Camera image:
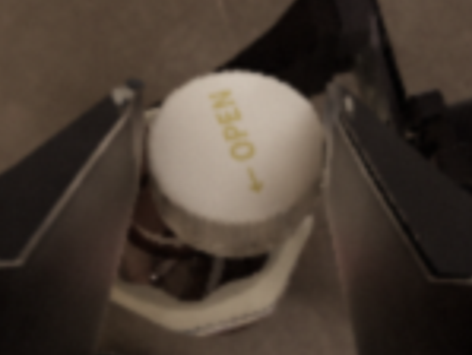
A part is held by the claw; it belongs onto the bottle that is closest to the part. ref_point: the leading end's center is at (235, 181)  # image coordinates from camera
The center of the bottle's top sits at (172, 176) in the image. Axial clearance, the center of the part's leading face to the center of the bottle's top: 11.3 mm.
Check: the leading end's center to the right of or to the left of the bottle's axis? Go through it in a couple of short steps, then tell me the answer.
Leading end at (235, 181), bottle at (172, 176)
Gap along the axis ≈ 11.3 mm
Pushed straight on, it lands at (236, 193)
Its miss has a component of 64.3 px to the right
Scale that way ≈ 5.11 px/mm
Offset = 64.3 / 5.11 = 12.6 mm
Answer: right

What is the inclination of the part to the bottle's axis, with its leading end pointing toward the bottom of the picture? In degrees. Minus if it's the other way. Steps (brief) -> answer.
Leading end at (235, 181)
10 mm back along its center line: (235, 156)
If it were straight, that would be at (234, 169)
The difference has a component of 14.1 px toward the top of the picture
At about 5.67 px/mm, that's 14.1 / 5.67 = 2.5 mm
Its tail end leans asin(2.5 / 10) = 14° that way, so its leading end points toward the bottom of the picture
Answer: +14

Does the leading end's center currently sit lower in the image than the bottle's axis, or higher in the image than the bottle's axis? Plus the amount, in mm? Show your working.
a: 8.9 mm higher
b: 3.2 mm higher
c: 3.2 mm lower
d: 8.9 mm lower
Leading end at (235, 181), bottle at (172, 176)
Gap along the axis ≈ 11.3 mm
Pushed straight on, it lands at (236, 193)
Its miss has a component of 15.4 px toward the bottom of the picture
Scale that way ≈ 4.88 px/mm
Offset = 15.4 / 4.88 = 3.2 mm
Answer: c

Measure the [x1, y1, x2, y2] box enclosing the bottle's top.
[111, 118, 234, 236]

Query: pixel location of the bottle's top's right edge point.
(235, 178)

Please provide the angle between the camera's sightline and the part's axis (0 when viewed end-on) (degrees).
26°
